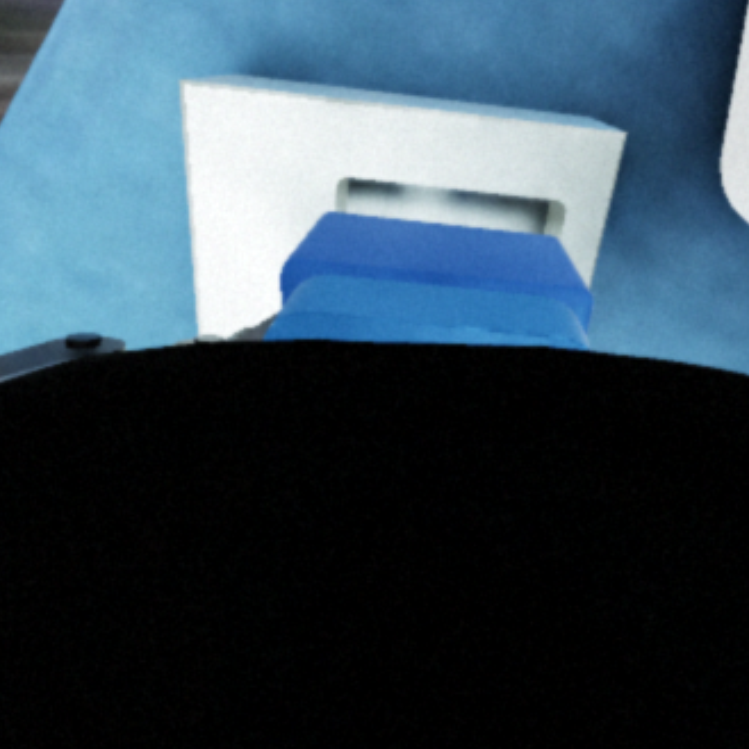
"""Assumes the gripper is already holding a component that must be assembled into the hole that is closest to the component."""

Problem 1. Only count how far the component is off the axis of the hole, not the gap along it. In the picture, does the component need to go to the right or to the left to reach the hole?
It needs to go to the right.
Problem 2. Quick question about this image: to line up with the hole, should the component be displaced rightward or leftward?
It should be displaced rightward.
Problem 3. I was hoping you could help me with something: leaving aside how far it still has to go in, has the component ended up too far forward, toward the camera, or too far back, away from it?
back
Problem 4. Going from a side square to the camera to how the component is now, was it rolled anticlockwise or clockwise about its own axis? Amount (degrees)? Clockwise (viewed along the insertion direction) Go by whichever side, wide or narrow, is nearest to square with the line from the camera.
clockwise, 2°
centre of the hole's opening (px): [441, 294]
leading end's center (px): [430, 331]
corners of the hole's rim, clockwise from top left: [336, 175], [568, 201], [528, 394], [329, 376]
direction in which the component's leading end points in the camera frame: [0.00, -0.39, 0.92]
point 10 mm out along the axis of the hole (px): [441, 308]
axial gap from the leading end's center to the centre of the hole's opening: 15 mm
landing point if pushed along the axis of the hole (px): [431, 308]
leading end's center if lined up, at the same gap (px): [441, 316]
